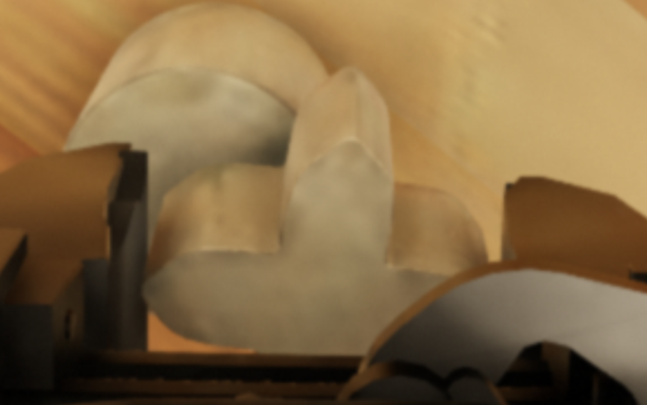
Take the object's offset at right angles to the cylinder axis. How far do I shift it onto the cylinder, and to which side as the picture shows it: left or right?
14 mm to the left
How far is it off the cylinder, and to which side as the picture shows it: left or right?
14 mm to the right
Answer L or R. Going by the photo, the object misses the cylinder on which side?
R
